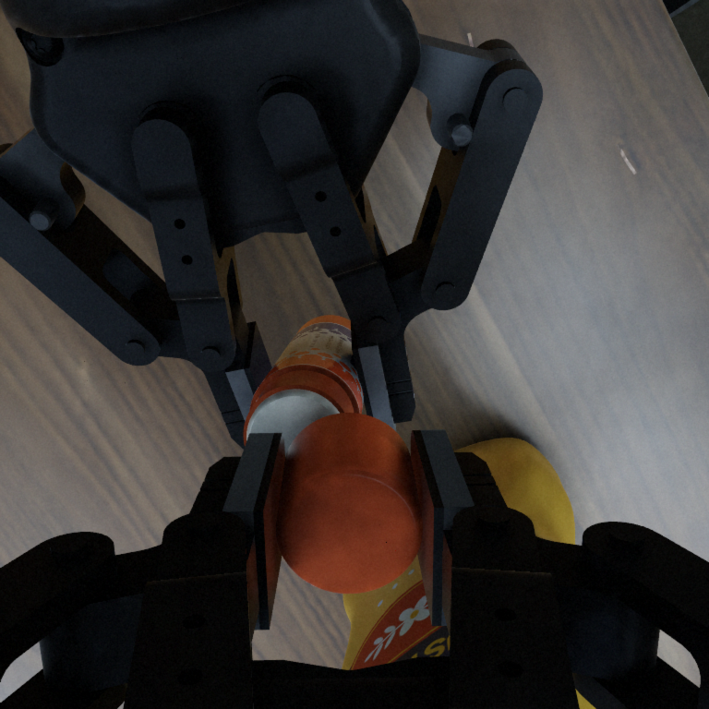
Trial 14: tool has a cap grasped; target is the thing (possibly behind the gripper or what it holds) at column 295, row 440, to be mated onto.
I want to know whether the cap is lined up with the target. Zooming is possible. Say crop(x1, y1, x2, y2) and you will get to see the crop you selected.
crop(140, 240, 540, 640)
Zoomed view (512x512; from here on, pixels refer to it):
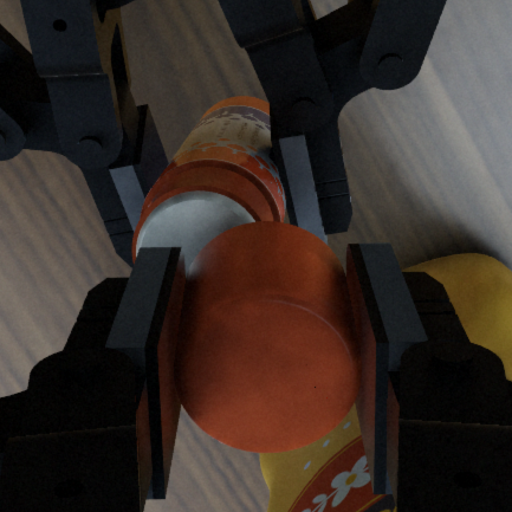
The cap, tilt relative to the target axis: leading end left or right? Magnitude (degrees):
left, 6°
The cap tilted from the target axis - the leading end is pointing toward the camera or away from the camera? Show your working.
Leading end at (266, 296)
20 mm back along its center line: (267, 360)
If it were straight, that would be at (256, 344)
The difference has a component of 12.5 px away from the camera
At about 6.37 px/mm, that's 12.5 / 6.37 = 2.0 mm
Its rear end leans asin(2.0 / 20) = 6° that way, so its leading end points toward the camera
So: toward
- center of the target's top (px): (198, 257)
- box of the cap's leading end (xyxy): [184, 220, 347, 367]
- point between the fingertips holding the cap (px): (267, 317)
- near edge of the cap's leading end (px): (290, 223)
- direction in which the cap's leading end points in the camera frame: [-0.02, -0.33, 0.94]
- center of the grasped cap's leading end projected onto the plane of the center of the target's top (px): (269, 278)
